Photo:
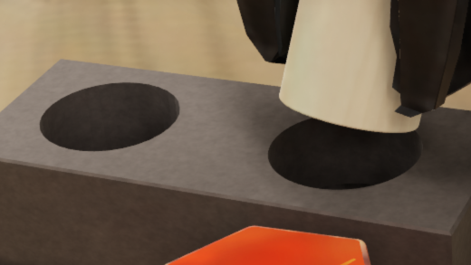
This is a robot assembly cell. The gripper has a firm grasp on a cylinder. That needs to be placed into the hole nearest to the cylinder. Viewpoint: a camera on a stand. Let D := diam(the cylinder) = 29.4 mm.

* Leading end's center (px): [348, 112]
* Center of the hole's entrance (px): [344, 149]
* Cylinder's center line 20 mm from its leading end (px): [369, 18]
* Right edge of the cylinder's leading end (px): [418, 126]
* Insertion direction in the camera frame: [0.12, 0.85, 0.51]
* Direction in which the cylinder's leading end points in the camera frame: [-0.18, 0.94, 0.29]
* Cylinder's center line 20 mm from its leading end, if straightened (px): [342, 24]
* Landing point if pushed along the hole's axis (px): [350, 146]
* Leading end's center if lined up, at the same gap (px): [342, 115]
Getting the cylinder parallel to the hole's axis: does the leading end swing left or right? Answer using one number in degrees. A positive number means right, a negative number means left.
16.1
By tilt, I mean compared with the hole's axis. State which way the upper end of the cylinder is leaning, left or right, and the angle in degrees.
Right, 16.1 degrees
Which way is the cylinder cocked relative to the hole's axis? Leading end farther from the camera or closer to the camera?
Closer
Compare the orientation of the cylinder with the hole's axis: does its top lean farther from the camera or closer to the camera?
Farther
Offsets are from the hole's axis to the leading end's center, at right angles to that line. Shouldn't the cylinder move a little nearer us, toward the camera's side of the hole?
Yes
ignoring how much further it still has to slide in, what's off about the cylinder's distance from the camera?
it's too far
